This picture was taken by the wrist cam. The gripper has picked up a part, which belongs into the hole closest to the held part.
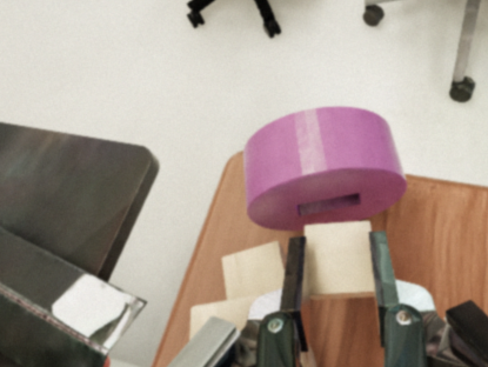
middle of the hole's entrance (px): [328, 204]
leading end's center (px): [337, 227]
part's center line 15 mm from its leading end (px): [340, 261]
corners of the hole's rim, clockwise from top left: [294, 205], [360, 192], [360, 204], [298, 216]
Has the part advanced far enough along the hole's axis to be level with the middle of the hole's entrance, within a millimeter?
no
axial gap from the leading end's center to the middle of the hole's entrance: 12 mm
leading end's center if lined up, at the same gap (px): [333, 229]
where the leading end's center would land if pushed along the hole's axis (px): [333, 202]
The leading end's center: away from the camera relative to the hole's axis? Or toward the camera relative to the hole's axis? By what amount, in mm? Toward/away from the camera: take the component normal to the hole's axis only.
2 mm toward
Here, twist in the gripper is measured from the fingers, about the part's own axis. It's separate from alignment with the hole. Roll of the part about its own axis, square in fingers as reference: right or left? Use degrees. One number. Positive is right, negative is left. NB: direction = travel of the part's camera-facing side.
0
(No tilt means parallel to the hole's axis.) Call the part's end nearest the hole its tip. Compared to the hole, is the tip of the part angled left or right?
Right.
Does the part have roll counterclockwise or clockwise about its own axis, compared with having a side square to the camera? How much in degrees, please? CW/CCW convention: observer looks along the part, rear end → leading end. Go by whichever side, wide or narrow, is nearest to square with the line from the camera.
3 degrees counterclockwise
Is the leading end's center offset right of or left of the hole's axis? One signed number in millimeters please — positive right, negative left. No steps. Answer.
2
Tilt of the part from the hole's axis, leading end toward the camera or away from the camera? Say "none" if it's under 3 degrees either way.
none
